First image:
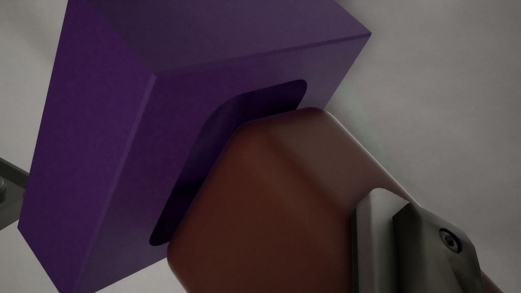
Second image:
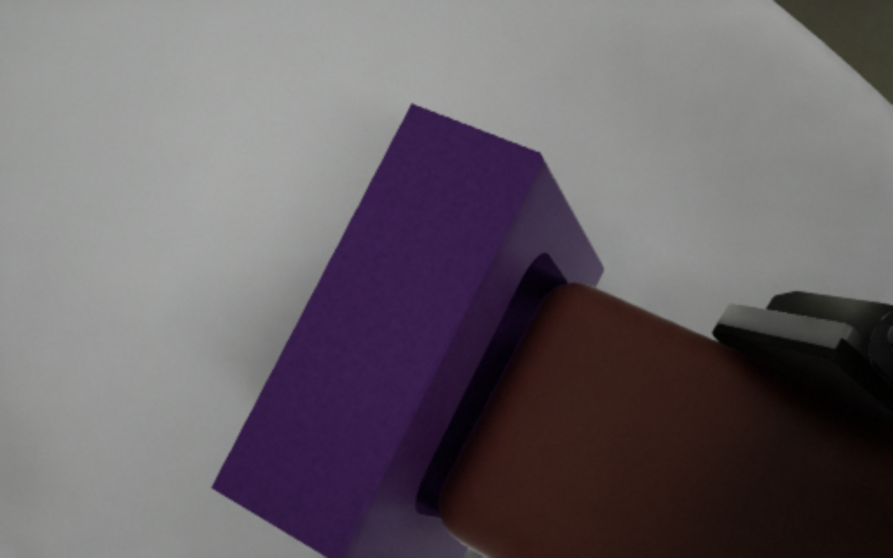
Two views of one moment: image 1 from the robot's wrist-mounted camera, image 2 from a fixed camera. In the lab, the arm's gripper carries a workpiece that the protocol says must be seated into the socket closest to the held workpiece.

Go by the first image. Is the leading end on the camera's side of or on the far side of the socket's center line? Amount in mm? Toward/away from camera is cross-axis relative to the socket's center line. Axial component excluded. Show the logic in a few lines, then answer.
The first image: leading end at (233, 175), socket at (226, 166)
The second image: leading end at (504, 404), socket at (497, 390)
Let g be the gap along the axis, d the offset away from the first image's camera, and s the offset to the right in the first image
s ≈ -0.2 mm
In the first image it looks 2.9 mm out along the axis: 0.93 g + 0.37 d = 2.9
In the second image it looks 1.8 mm across the axis (down is positive): 0.73 d - 0.68 s = 1.8
Solving: g = 2.2 mm, d = 2.3 mm
=> Far side, 2.3 mm

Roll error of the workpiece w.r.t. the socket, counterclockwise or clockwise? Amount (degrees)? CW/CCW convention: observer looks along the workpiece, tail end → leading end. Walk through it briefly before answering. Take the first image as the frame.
Across its leading end, its midline runs from (199, 230) to (275, 109)
Matched to the socket, that would run from (202, 228) to (272, 110)
So it's rolled about 3° clockwise
=> Clockwise, 3°

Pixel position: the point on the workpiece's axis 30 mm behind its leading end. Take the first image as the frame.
(307, 264)

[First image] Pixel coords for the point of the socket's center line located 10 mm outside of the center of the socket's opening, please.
(251, 194)

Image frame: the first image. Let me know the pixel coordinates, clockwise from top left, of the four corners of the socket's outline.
(214, 100), (316, 74), (235, 210), (142, 254)

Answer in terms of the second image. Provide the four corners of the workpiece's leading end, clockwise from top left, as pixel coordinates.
(545, 279), (571, 319), (467, 518), (426, 503)

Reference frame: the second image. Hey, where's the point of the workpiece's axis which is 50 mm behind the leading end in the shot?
(737, 523)

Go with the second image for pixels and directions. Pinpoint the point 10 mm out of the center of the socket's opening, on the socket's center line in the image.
(541, 411)

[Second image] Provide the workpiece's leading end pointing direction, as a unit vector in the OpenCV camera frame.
[-0.83, -0.39, 0.40]

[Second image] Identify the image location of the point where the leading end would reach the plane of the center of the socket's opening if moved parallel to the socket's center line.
(495, 399)

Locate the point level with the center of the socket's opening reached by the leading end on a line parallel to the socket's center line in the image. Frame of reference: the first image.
(228, 169)
